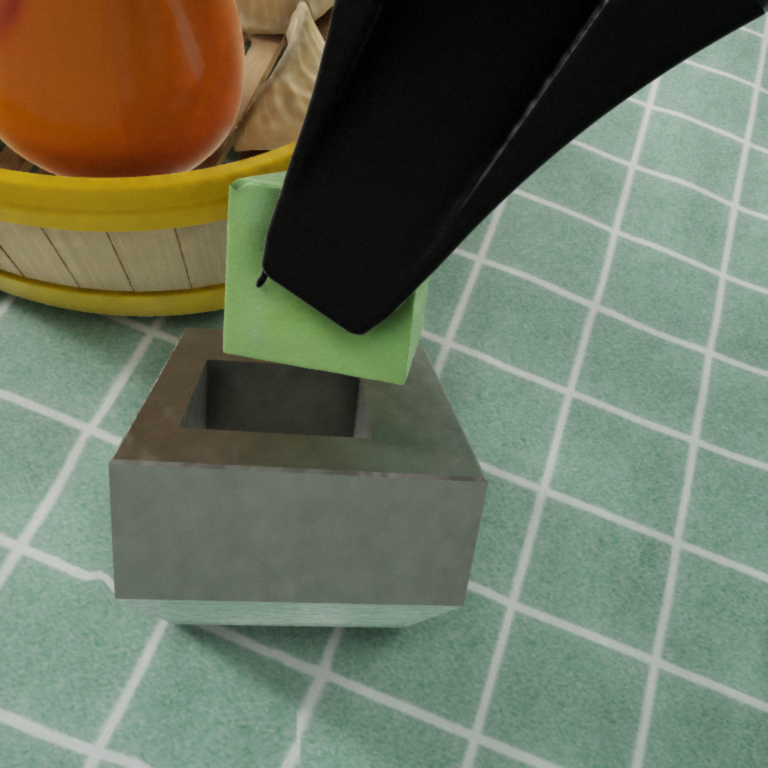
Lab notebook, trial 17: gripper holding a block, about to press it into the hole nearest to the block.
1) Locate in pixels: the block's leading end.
(332, 344)
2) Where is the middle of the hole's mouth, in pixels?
(281, 394)
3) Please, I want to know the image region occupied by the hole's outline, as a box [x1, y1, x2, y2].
[178, 358, 373, 438]
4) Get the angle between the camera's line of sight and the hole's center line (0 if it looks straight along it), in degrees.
66
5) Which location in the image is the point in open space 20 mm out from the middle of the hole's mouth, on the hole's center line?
(287, 307)
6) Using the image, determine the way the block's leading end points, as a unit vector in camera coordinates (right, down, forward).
[-0.12, 0.93, 0.35]
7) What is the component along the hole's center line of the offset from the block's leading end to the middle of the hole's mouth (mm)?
14.5
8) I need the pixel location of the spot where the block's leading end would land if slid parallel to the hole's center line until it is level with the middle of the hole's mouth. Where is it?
(326, 408)
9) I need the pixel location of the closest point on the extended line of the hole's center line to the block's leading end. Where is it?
(285, 332)
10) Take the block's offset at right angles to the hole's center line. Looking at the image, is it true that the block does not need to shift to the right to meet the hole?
Yes
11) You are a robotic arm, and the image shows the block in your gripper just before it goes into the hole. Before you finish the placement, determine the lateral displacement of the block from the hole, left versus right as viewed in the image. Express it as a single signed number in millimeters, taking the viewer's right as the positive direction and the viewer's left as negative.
+9.9 mm
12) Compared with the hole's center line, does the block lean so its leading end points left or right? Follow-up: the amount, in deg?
0°
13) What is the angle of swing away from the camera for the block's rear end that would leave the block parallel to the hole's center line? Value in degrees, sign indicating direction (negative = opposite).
-1
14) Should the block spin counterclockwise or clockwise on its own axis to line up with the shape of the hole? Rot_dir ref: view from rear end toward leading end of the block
Counterclockwise
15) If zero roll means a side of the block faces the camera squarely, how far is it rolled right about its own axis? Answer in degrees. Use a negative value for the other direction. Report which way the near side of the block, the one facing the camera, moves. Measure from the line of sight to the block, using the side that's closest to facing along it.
-11
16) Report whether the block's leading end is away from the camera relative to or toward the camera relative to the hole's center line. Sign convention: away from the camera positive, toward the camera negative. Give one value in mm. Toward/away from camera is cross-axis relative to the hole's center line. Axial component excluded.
-5.7
